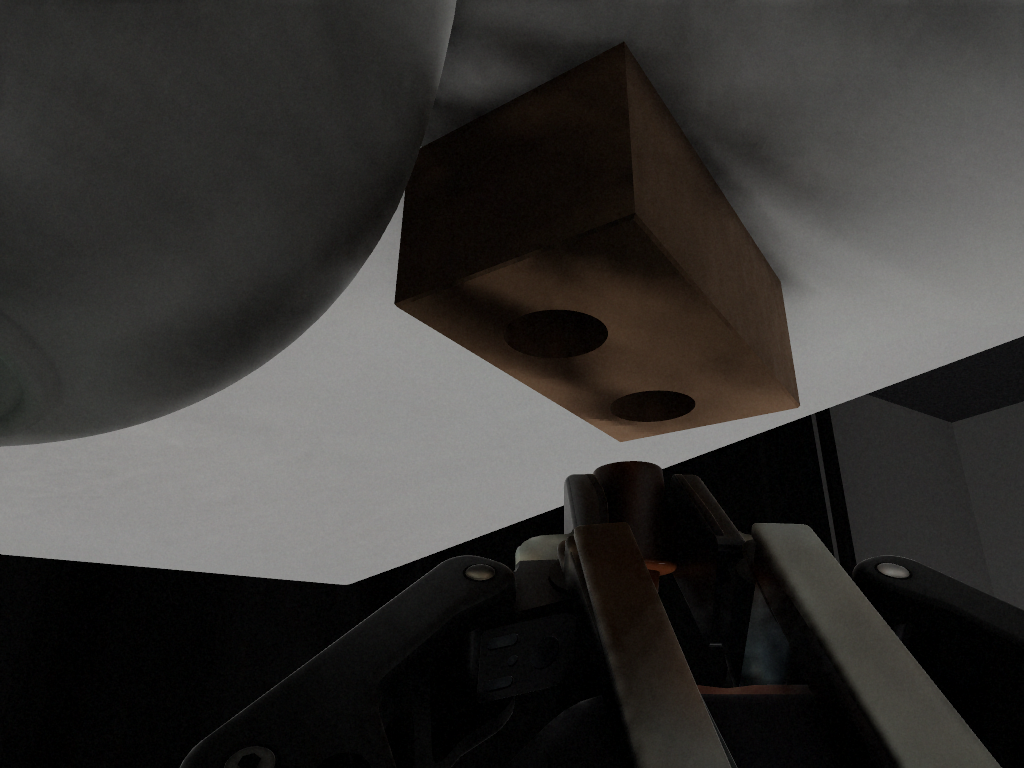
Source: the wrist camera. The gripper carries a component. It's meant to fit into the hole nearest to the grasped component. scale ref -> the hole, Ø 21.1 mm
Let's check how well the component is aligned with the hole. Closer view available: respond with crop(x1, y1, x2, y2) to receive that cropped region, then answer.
crop(500, 350, 720, 570)
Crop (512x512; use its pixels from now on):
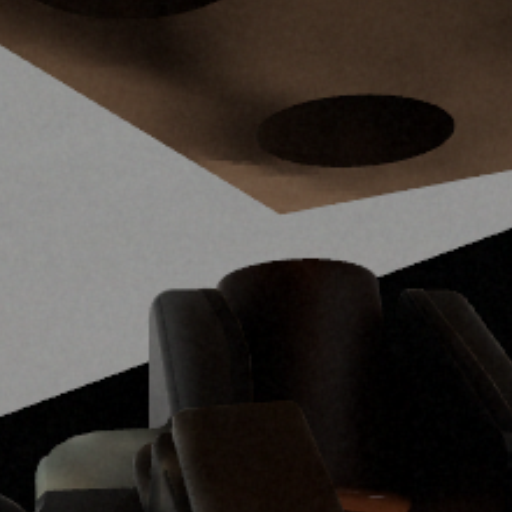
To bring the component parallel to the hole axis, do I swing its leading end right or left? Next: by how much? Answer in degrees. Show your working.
Leading end at [296, 282]
10 mm back along its center line: [303, 375]
If it were straight, that would be at [300, 375]
The difference has a component of 2.4 px right
At about 9.82 px/mm, that's 2.4 / 9.82 = 0.2 mm
Its rear end leans asin(0.2 / 10) = 1° that way, so its leading end points left
Final answer: 1° right
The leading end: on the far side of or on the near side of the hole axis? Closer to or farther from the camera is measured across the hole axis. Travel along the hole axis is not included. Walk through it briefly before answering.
Leading end at [296, 282], hole at [354, 132]
Gap along the axis ≈ 15.8 mm
Pushed straight in, it lands at [289, 143]
Its miss has a component of 7.0 px to the far side
Scale that way ≈ 3.38 px/mm
Offset = 7.0 / 3.38 = 2.1 mm
Final answer: far side
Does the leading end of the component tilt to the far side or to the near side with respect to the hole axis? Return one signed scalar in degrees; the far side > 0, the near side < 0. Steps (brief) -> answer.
If it were straight, the component would be seen about 73° from end-on
It's seen about 73° from end-on
Its rear end leans 73 - 73 = 0°
Final answer: 0
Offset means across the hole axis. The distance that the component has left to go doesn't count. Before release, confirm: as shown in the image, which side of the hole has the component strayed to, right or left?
Left
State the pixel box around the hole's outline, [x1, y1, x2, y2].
[255, 94, 454, 167]
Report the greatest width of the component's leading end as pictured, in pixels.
163
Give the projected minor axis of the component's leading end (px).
47
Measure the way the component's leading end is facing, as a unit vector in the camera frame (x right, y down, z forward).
[-0.01, -0.91, 0.41]
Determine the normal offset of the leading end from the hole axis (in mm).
7.3
